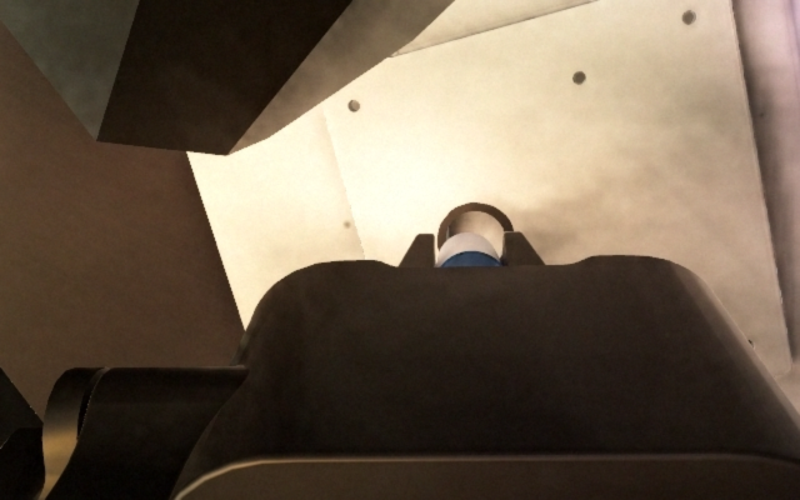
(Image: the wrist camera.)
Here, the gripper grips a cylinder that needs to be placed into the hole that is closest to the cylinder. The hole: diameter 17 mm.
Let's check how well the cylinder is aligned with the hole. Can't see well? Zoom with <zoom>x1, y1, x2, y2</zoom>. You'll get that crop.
<zoom>420, 170, 570, 320</zoom>
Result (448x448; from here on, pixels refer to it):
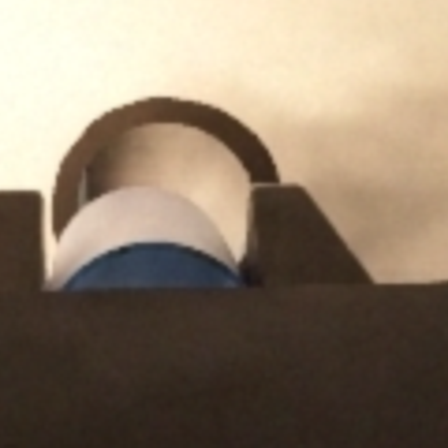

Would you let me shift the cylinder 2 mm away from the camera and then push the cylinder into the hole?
Not yet. That move goes the wrong way. Tilt the cylinder's rear end 3 degrees left and 12 degrees away from the camera, pivoting on its leading end. Shift the cylinder 2 mm toward the camera. Then push it straight in.
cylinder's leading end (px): [142, 276]
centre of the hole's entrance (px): [165, 211]
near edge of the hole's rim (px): [196, 127]
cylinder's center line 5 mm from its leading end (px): [143, 282]
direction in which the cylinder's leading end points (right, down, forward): [0.06, -0.10, 0.99]
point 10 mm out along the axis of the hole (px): [155, 239]
